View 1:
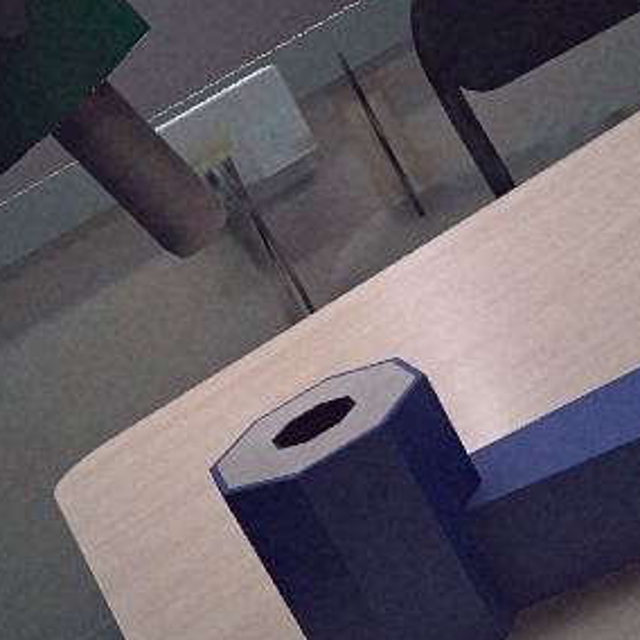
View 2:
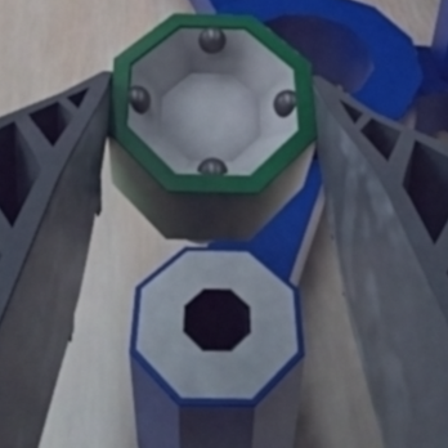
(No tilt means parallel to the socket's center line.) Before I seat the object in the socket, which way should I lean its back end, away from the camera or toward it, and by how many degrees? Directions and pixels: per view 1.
Away from the camera, by 4 degrees.
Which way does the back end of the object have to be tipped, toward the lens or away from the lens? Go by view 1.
Away from the lens
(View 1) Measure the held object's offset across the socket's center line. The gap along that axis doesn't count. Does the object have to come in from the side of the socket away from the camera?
Yes
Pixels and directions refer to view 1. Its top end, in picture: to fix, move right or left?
right
